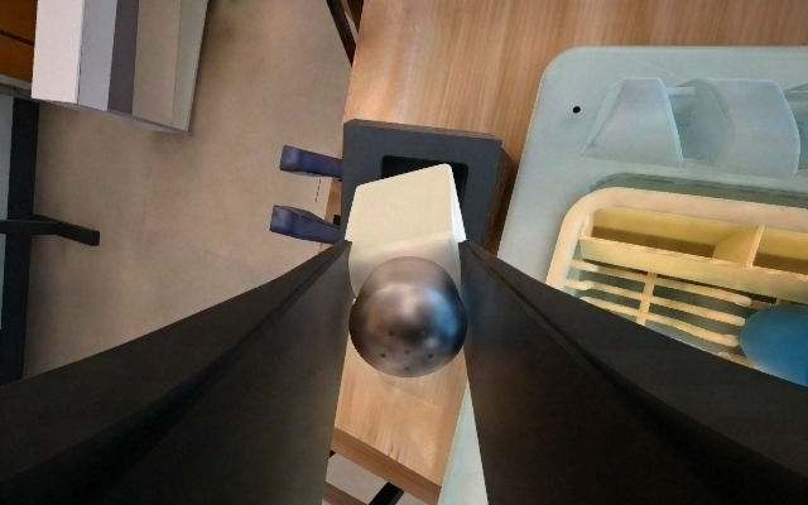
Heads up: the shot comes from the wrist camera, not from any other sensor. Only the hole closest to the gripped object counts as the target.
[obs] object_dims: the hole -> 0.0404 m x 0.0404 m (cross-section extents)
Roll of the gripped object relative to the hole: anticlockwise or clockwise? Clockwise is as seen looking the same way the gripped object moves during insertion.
Anticlockwise

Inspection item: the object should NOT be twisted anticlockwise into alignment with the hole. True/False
True

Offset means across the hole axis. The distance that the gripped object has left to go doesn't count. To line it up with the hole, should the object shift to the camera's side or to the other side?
the other side

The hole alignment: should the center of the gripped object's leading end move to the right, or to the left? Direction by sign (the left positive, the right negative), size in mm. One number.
-3

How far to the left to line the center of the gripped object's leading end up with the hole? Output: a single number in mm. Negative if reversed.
-3

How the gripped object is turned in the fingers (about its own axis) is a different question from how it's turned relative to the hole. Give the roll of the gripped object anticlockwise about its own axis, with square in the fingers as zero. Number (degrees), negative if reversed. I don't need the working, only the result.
15.0

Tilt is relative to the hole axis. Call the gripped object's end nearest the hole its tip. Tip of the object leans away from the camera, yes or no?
No

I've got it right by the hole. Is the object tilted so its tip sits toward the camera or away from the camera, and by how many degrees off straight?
Tip toward the camera, 1.9°

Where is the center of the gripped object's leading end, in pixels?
(413, 218)

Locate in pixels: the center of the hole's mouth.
(420, 202)

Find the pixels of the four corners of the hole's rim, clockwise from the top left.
(380, 154), (469, 164), (455, 246), (374, 237)

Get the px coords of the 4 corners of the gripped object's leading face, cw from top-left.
(354, 185), (449, 161), (468, 249), (381, 268)

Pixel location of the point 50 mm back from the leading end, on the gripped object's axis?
(411, 285)

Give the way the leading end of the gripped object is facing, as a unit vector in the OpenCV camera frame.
[0.04, -0.43, 0.90]

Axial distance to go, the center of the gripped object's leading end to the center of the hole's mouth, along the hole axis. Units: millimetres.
34 mm

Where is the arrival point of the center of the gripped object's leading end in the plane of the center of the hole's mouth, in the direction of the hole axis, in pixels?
(413, 195)

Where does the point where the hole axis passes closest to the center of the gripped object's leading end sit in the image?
(421, 227)

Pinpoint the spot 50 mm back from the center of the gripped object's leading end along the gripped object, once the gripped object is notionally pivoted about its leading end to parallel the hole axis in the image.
(412, 279)
